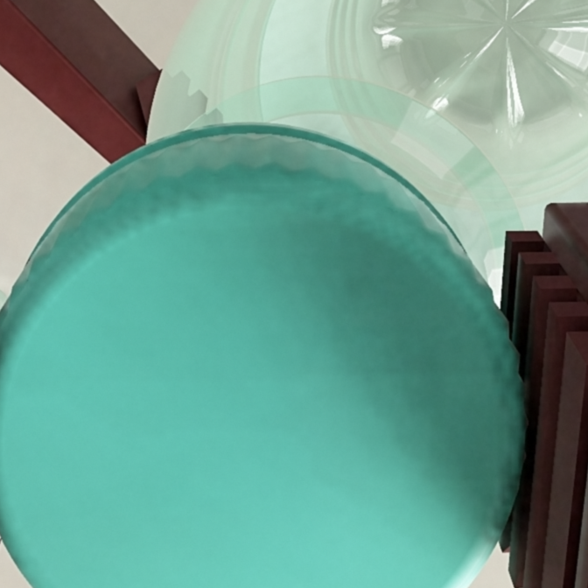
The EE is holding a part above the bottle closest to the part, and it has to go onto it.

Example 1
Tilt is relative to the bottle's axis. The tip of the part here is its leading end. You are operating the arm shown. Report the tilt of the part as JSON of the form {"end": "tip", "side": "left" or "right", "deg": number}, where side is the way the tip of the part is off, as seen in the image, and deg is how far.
{"end": "tip", "side": "left", "deg": 16}

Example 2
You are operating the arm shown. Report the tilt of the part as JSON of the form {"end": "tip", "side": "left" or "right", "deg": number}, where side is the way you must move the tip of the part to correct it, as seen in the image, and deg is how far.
{"end": "tip", "side": "right", "deg": 16}

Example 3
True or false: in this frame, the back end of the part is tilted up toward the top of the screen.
True

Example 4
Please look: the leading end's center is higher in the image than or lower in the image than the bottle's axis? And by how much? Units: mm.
Lower, 0.5 mm

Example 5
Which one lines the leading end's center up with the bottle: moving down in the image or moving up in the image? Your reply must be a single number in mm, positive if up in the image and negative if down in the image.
0.5

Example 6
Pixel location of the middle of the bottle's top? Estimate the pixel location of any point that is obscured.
[321, 289]

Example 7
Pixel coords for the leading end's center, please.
[250, 361]

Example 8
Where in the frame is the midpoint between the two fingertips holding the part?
[251, 370]

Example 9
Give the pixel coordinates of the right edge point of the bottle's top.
[533, 307]

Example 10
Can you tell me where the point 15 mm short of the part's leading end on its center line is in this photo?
[252, 438]

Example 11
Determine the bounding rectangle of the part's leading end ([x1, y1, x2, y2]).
[11, 121, 485, 575]

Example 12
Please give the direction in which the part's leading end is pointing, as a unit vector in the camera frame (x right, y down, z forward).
[-0.03, -0.30, 0.95]

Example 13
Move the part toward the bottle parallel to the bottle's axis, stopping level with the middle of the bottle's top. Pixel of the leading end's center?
[301, 293]

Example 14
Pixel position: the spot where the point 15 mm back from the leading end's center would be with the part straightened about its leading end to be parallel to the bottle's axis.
[180, 455]
